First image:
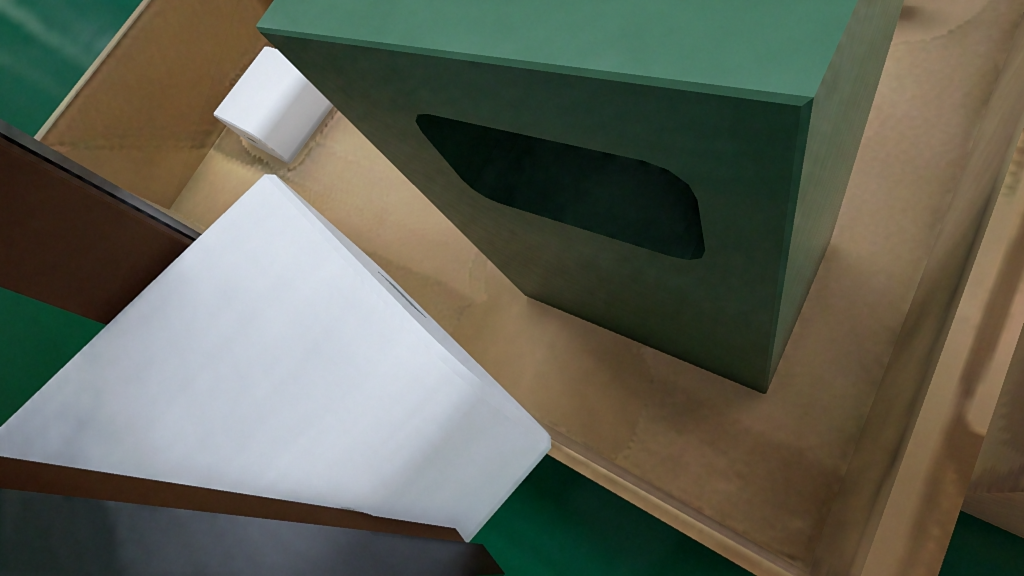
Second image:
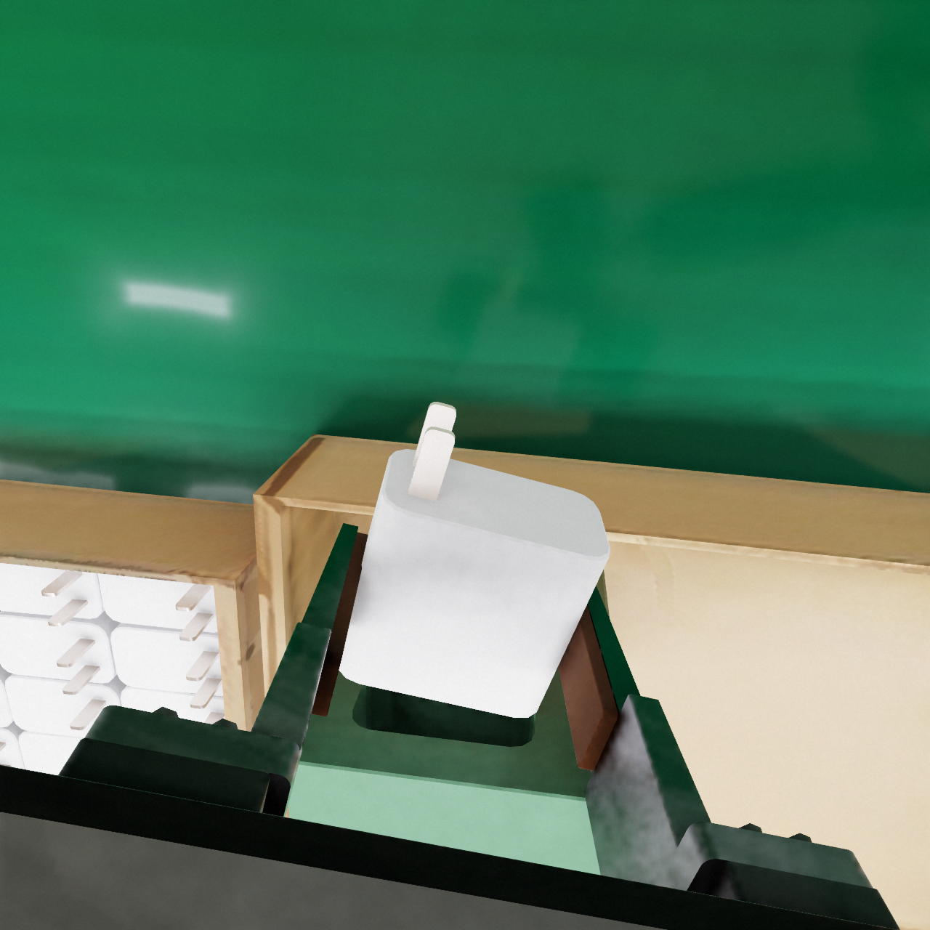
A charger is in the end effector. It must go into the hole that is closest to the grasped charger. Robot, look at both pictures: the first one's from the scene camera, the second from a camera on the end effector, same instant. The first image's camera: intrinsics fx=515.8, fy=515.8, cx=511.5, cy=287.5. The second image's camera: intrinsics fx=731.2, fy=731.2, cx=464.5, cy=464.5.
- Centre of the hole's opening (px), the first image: [553, 187]
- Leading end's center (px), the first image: [401, 293]
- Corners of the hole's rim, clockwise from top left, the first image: [401, 107], [693, 171], [708, 268], [475, 196]
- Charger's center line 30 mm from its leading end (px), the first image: [229, 471]
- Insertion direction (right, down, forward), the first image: [0.46, -0.87, 0.17]
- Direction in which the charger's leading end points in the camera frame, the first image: [0.68, -0.73, 0.12]
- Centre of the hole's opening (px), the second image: [446, 702]
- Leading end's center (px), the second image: [439, 661]
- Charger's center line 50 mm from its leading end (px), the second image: [498, 498]
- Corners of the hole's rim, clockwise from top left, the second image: [371, 662], [536, 681], [534, 749], [346, 726]
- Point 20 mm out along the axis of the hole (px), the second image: [449, 645]
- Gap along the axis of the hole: 29.5 mm
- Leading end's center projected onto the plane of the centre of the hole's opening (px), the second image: [435, 753]
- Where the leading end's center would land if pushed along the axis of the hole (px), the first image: [507, 109]

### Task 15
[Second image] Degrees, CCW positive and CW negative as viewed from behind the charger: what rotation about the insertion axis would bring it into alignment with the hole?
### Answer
-7°

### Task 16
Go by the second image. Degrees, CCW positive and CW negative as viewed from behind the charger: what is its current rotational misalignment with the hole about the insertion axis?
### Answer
7°

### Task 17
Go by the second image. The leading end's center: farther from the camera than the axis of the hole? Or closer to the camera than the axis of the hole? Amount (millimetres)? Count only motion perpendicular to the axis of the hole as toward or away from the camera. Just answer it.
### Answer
Closer, 20.2 mm

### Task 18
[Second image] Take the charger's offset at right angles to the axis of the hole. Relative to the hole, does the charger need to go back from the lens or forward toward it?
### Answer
Back from the lens, 20.2 mm.

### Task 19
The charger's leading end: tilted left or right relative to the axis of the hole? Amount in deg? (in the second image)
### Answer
Left, 13 deg

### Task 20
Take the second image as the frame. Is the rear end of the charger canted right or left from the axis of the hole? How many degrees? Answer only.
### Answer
Right, 13 deg

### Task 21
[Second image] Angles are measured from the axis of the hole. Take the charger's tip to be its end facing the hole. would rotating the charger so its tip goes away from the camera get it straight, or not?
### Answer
no
